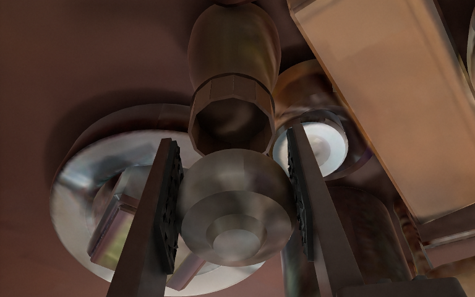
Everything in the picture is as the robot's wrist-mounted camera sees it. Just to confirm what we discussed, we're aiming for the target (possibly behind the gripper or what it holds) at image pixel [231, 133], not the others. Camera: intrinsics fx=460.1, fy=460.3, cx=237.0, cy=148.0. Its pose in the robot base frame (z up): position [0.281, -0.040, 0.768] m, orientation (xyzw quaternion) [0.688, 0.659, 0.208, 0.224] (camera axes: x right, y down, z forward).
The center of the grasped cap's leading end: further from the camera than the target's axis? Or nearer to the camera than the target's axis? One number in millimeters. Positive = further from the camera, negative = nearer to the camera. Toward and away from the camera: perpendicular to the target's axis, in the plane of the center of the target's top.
6.2

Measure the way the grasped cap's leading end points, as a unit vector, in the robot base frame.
[-0.02, -0.02, -1.00]

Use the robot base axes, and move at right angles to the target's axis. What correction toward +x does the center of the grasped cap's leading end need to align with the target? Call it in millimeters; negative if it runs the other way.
-6.3
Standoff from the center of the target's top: 30.1 mm
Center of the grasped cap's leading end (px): (235, 191)

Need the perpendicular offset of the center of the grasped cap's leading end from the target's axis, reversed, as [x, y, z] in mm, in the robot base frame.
[-6.3, -1.7, 0.0]
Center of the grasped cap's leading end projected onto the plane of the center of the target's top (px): (236, 145)
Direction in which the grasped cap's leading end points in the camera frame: [-0.02, -0.60, 0.80]
